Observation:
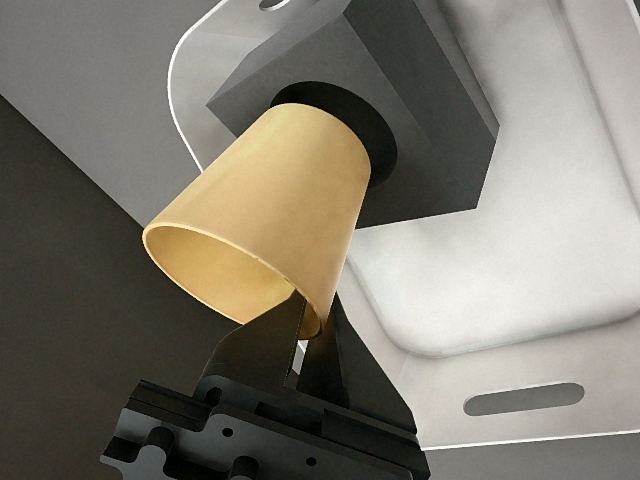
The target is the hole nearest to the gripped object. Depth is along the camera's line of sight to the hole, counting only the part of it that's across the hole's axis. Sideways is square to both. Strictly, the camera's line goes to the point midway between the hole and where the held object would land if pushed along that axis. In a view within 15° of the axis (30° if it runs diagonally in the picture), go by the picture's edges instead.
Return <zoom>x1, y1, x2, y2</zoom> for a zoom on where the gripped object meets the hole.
<zoom>150, 40, 450, 340</zoom>
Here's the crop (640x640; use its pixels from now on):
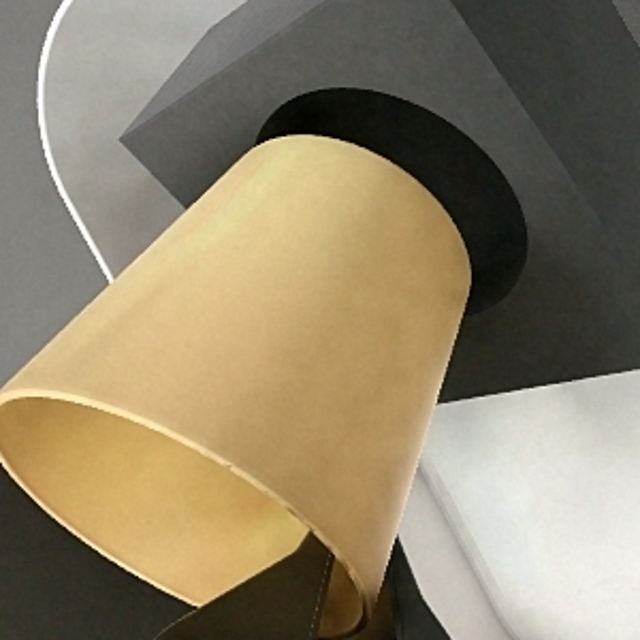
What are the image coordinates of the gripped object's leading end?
(349, 241)
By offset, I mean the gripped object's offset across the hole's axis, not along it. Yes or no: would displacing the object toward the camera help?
Yes
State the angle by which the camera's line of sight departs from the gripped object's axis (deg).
51.4
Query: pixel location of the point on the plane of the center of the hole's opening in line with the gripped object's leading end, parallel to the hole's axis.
(361, 220)
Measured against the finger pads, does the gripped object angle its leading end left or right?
right
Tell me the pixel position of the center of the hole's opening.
(385, 216)
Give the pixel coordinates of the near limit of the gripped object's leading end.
(395, 159)
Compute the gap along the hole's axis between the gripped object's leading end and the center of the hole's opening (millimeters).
6.9
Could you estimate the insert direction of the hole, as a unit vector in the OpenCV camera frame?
[0.39, -0.78, 0.49]
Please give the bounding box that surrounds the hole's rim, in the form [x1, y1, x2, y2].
[253, 87, 527, 319]
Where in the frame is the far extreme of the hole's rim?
(340, 291)
